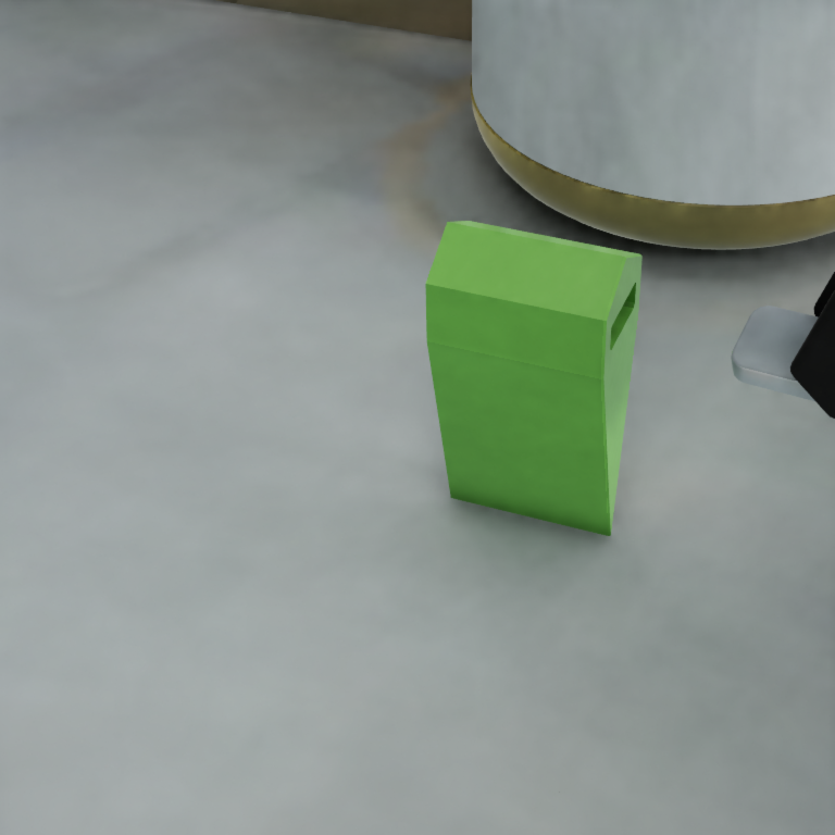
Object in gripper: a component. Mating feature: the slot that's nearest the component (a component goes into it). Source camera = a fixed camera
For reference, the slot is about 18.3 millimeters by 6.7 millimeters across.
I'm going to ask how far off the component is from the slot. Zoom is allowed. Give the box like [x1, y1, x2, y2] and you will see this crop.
[550, 200, 810, 460]
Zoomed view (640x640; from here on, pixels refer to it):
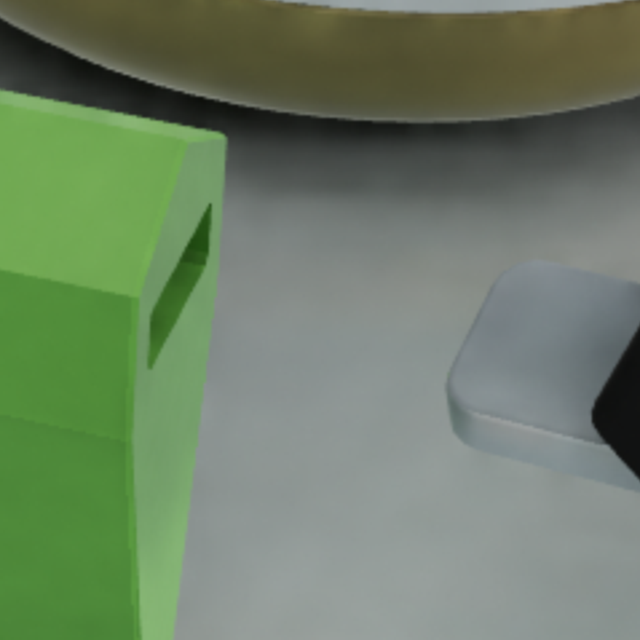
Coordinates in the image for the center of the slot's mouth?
x=180, y=286
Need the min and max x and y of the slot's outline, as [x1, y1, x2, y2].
[147, 199, 212, 376]
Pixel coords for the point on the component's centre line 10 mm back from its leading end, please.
x=583, y=373
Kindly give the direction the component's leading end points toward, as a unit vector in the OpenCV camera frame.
[-0.87, -0.25, 0.42]
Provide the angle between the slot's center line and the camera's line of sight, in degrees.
78°
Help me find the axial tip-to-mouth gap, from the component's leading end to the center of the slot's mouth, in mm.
25.9 mm
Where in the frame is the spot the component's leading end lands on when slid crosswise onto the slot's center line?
x=471, y=346
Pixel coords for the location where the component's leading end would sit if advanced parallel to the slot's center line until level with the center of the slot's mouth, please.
x=179, y=285
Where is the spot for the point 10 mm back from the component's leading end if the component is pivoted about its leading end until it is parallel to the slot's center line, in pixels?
x=587, y=369
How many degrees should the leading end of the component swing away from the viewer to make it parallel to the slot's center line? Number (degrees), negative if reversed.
-8
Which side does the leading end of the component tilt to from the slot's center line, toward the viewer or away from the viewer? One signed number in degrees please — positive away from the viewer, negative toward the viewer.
8
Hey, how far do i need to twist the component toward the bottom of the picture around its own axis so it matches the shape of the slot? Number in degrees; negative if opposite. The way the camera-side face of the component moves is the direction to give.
-17
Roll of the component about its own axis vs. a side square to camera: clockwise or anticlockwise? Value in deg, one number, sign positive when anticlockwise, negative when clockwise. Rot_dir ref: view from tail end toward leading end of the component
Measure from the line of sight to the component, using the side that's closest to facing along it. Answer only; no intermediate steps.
-36
